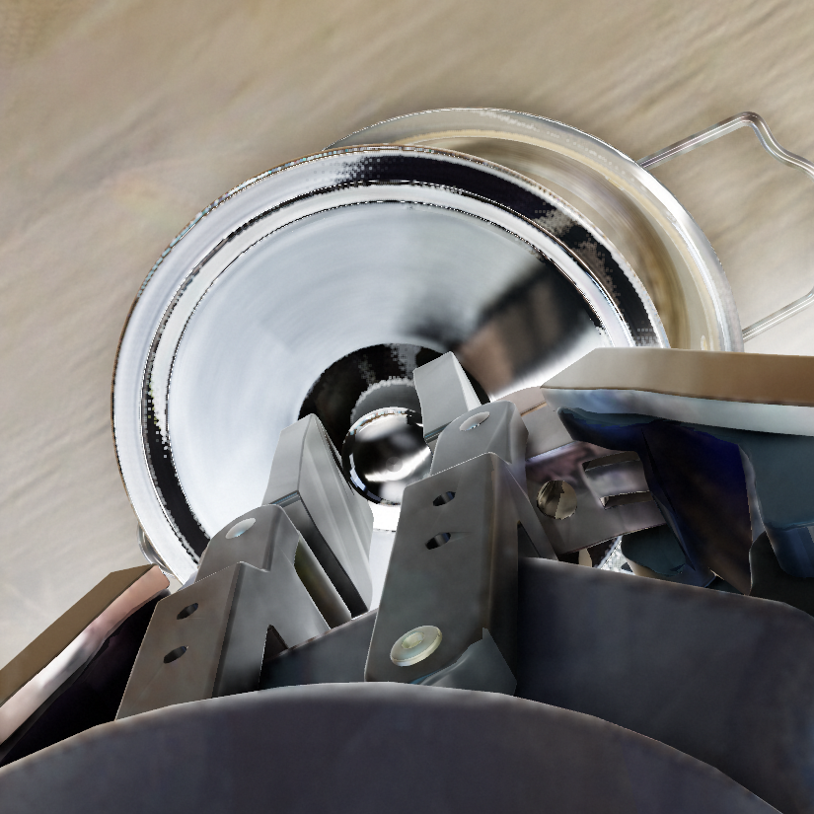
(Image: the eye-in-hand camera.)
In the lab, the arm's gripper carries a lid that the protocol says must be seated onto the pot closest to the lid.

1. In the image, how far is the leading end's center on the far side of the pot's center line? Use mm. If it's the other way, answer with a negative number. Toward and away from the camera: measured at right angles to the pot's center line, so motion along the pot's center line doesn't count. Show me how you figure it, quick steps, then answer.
Leading end at x=399, y=433, pot at x=472, y=395
Gap along the axis ≈ 6.7 mm
Pushed straight on, it lands at x=402, y=421
Its miss has a component of 34.7 px away from the camera
Scale that way ≈ 5.25 px/mm
Offset = 34.7 / 5.25 = 6.6 mm
Final answer: +6.6

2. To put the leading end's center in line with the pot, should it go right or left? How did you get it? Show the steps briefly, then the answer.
Leading end at x=399, y=433, pot at x=472, y=395
Gap along the axis ≈ 6.7 mm
Pushed straight on, it lands at x=402, y=421
Its miss has a component of 67.0 px left
Scale that way ≈ 5.53 px/mm
Offset = 67.0 / 5.53 = 12.1 mm
Final answer: Right

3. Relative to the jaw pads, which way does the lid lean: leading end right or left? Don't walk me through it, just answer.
Right

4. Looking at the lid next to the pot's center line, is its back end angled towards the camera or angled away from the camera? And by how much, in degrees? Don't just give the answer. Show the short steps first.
If it were straight, the lid would be seen about 20° from end-on
It's seen about 20° from end-on
Its back end leans 20 - 20 = 0°
Final answer: 0°
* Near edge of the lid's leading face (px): x=426, y=191
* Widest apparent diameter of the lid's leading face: 481 px
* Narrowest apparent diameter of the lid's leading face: 448 px
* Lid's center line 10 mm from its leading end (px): x=395, y=453
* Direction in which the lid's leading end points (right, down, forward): [-0.03, -0.38, 0.92]
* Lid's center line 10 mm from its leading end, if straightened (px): x=395, y=453
